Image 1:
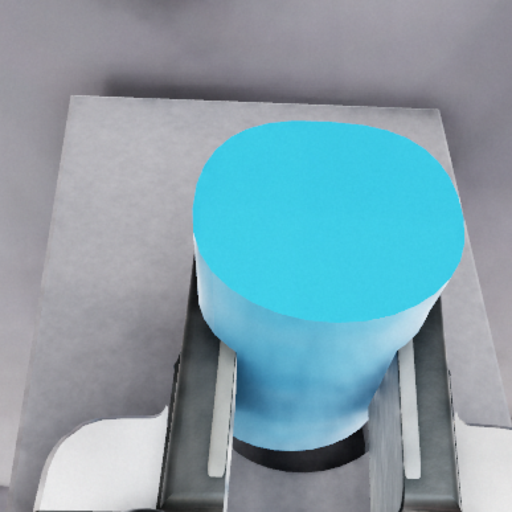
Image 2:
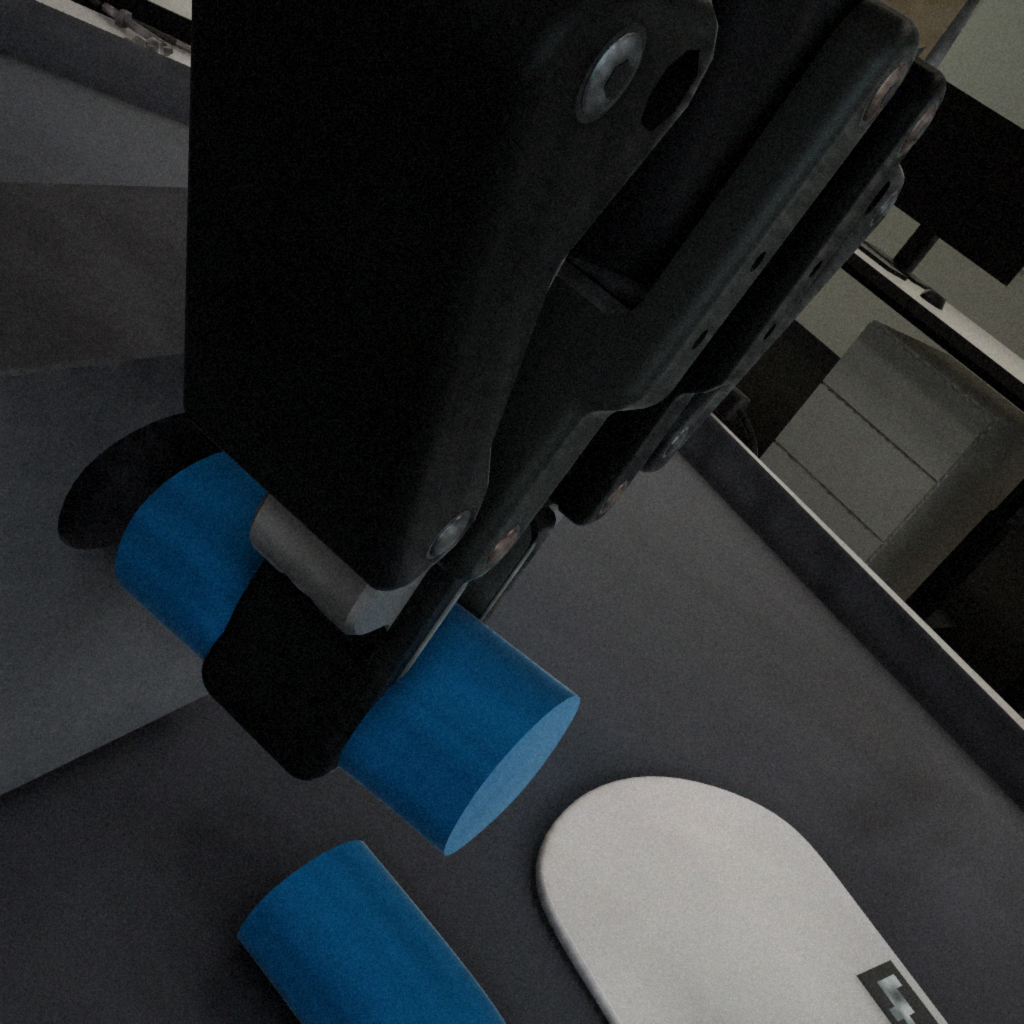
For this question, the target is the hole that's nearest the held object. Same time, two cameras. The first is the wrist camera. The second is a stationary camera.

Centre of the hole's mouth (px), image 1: (303, 400)
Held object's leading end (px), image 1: (292, 376)
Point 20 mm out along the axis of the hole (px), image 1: (318, 354)
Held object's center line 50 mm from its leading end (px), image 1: (336, 247)
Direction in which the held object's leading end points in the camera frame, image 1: [-0.17, 0.50, 0.85]
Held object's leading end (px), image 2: (203, 519)
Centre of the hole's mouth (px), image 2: (155, 479)
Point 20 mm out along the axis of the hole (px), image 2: (248, 573)
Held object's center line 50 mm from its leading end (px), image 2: (468, 739)
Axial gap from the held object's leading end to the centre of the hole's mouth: 8.1 mm
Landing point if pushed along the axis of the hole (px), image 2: (166, 482)
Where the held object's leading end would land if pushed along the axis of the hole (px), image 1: (287, 394)

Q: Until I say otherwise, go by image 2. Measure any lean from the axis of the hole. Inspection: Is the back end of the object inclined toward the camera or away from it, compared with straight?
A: The back end is inclined 3° toward the camera.

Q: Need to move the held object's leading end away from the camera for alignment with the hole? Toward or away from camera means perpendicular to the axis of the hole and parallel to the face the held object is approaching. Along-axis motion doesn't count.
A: No

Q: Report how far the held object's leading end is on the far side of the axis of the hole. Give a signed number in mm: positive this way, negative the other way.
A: +2.9
